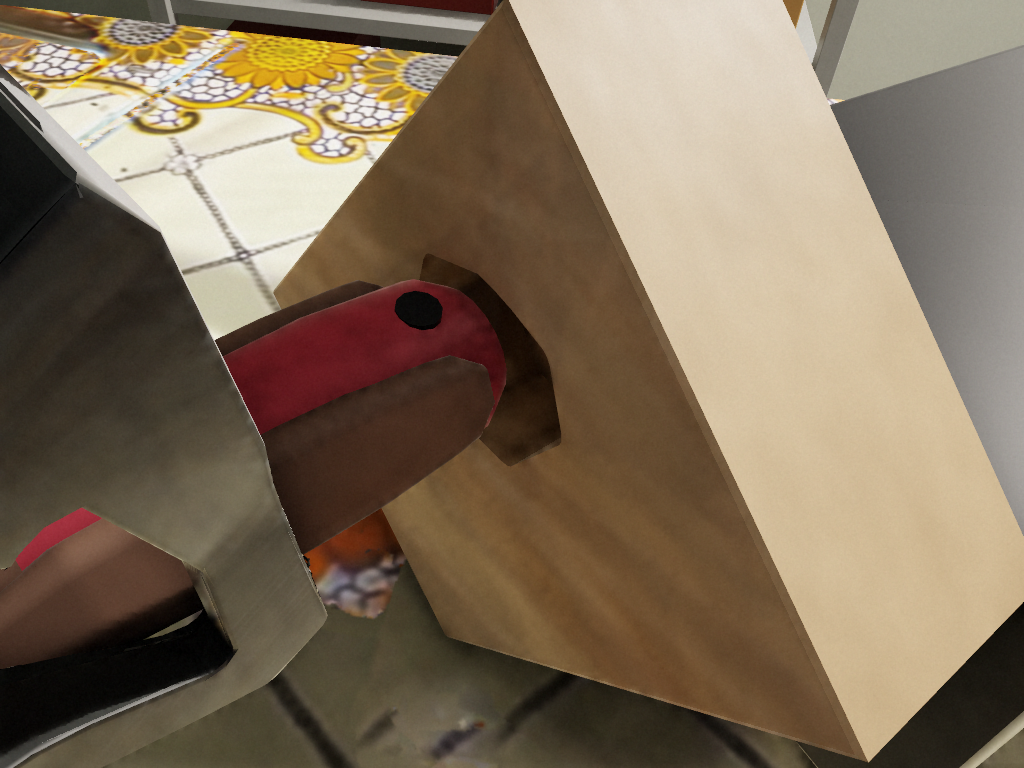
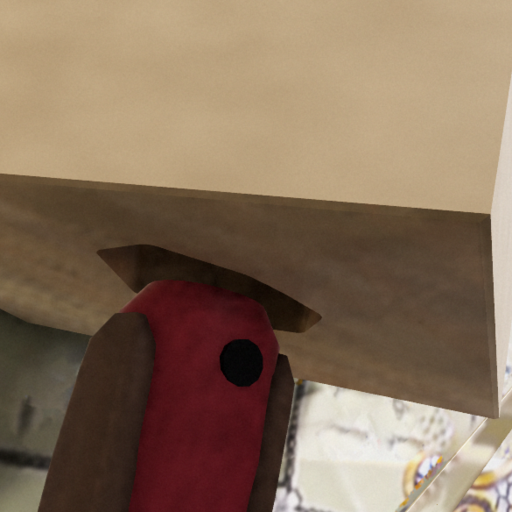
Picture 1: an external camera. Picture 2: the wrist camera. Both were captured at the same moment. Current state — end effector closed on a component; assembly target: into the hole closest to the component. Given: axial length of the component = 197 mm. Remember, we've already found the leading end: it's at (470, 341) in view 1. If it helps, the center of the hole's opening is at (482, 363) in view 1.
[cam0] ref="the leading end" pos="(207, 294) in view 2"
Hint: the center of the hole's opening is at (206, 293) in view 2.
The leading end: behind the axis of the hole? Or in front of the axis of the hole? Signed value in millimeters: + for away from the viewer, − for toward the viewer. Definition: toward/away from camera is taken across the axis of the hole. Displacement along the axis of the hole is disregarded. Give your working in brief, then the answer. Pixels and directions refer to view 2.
View 2: leading end at (207, 294), hole at (206, 293)
View 1: leading end at (470, 341), hole at (482, 363)
Let g be the gap along the axis, d the offset away from view 2's camera, and s the offset to the right in view 2
s ≈ 0.2 mm
In view 2 it looks 0.0 mm out along the axis: 0.97 g + 0.25 d = 0.0
In view 1 it looks -3.6 mm across the axis (down is positive): 0.87 d + 0.5 s = -3.6
Solving: g = 1.1 mm, d = -4.3 mm
=> -4.3
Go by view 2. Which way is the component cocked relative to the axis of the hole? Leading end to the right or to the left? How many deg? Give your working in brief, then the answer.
Leading end at (207, 294)
20 mm back along its center line: (176, 431)
If it were straight, that would be at (167, 429)
The difference has a component of 9.8 px to the right
At about 7.26 px/mm, that's 9.8 / 7.26 = 1.3 mm
Its rear end leans asin(1.3 / 20) = 4° that way, so its leading end points to the left
=> Left, 4°
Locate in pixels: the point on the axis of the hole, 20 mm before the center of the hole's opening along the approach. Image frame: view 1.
(366, 422)
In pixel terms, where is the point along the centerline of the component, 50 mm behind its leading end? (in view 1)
(140, 517)
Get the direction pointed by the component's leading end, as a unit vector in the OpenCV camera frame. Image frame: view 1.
[0.74, -0.43, 0.51]
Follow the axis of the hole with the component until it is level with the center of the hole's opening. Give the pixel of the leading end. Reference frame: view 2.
(210, 286)
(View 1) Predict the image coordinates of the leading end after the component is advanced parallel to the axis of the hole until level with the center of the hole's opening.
(477, 338)
